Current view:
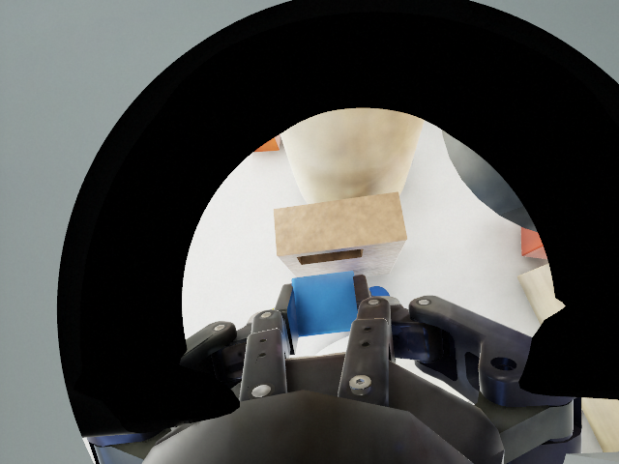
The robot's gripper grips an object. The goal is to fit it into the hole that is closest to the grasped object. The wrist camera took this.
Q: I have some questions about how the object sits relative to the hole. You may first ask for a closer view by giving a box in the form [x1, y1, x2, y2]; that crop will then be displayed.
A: [240, 210, 400, 370]
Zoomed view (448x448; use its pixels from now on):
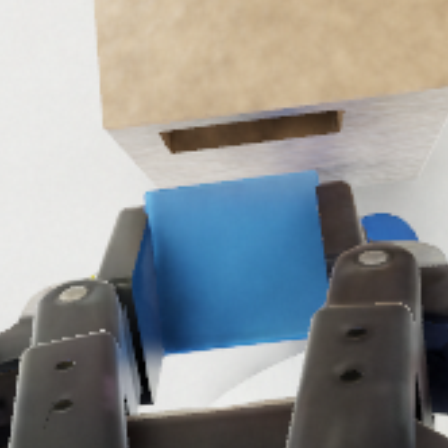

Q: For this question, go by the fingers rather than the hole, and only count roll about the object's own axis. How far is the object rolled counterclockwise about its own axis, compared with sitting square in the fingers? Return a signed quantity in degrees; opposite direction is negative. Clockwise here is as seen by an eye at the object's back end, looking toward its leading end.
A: -6

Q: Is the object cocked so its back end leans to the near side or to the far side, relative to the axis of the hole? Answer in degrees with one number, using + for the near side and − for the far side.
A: -1

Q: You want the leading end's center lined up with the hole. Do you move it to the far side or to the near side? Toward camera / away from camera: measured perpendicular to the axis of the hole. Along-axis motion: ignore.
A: far side

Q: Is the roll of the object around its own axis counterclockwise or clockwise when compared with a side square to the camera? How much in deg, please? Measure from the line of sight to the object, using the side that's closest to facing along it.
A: 2° clockwise

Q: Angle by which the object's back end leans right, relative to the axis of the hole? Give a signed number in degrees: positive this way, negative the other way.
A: 1

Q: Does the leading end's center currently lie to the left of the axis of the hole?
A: yes

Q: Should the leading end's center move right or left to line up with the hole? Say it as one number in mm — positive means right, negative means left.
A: 5.9

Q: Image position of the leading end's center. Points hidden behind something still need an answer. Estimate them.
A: (229, 185)

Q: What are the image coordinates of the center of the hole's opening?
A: (252, 132)

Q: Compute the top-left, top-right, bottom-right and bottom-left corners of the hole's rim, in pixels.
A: (155, 132), (344, 108), (342, 132), (170, 154)

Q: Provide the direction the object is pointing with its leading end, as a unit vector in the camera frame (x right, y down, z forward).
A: [-0.11, -0.95, 0.29]

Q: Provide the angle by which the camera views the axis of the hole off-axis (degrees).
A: 77

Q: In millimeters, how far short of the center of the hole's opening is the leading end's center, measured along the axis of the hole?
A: 11.9 mm

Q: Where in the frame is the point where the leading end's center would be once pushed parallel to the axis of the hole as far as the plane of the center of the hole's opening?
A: (222, 126)

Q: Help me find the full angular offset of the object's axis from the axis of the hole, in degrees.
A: 1
